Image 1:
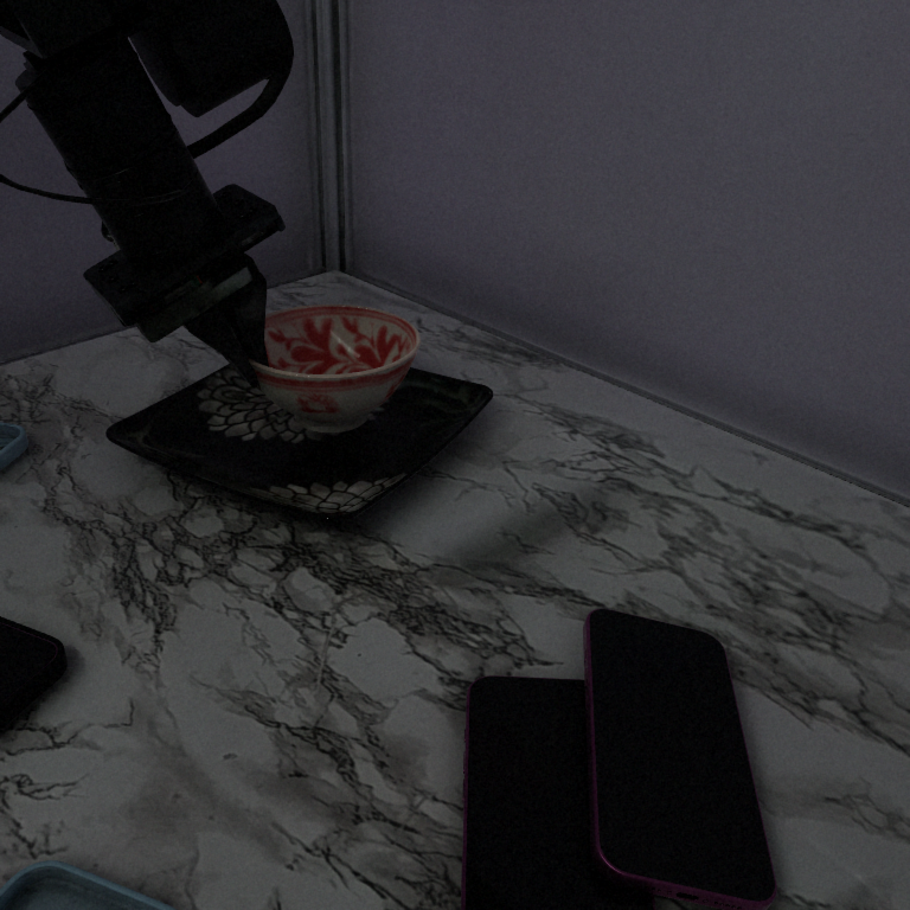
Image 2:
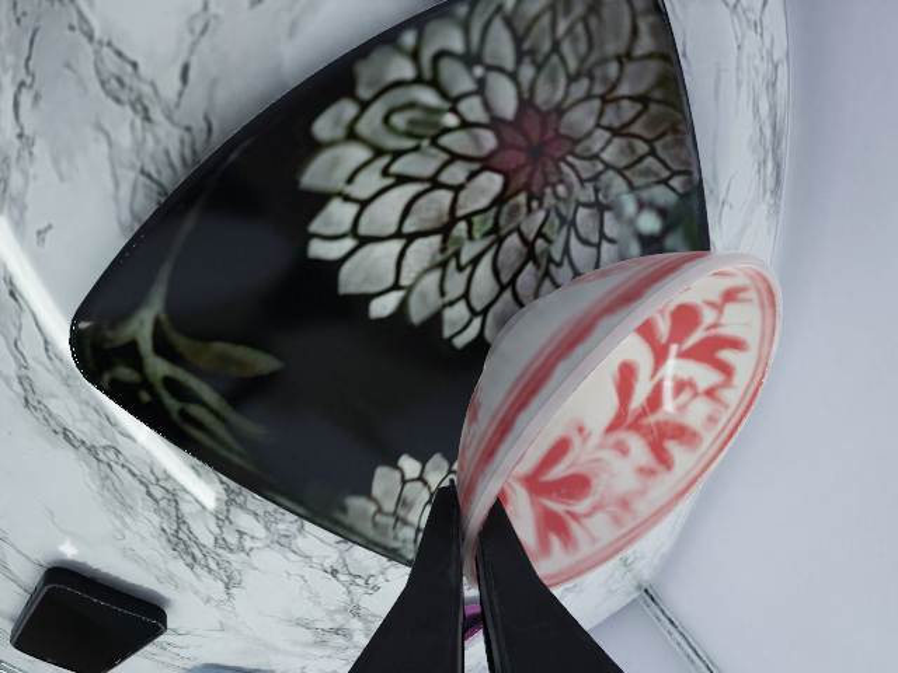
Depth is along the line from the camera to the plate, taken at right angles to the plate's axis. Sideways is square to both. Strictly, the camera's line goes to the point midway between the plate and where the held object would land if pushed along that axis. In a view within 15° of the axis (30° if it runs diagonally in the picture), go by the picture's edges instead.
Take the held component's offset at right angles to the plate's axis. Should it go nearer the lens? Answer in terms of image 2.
Yes
